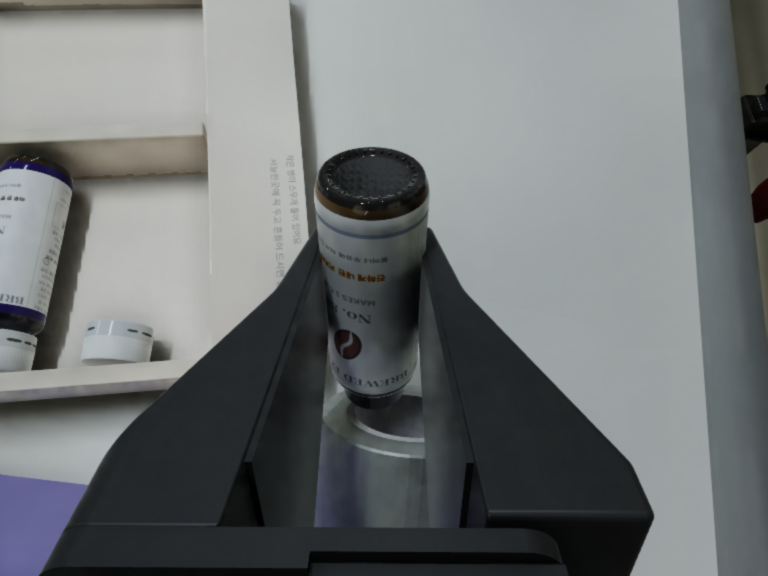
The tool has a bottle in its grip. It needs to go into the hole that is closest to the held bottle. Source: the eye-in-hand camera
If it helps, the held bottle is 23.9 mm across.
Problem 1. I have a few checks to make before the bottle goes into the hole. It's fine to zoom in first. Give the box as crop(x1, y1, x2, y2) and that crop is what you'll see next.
crop(210, 100, 650, 540)
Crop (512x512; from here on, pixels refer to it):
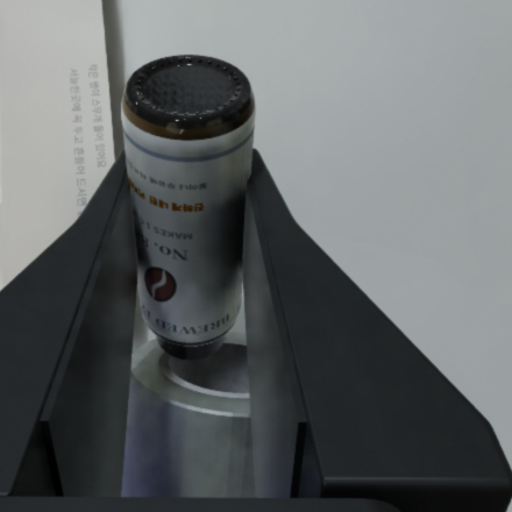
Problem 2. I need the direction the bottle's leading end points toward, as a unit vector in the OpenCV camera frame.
[-0.01, 0.73, 0.69]
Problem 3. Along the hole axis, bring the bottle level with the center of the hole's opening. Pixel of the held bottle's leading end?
(189, 352)
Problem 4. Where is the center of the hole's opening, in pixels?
(230, 365)
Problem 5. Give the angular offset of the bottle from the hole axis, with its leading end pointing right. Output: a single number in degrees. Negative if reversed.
2
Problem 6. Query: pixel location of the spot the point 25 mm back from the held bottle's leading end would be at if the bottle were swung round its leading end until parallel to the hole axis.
(197, 231)
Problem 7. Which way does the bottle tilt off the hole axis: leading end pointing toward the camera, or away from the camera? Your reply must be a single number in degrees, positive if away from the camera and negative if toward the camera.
34
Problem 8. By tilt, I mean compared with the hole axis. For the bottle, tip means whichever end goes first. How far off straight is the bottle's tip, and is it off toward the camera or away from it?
34°, away from the camera
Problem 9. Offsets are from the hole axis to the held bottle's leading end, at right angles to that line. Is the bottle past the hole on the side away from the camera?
Yes
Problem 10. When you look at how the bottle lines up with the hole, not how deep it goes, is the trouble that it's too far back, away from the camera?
Yes
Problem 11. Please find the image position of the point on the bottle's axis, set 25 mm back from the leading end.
(190, 261)
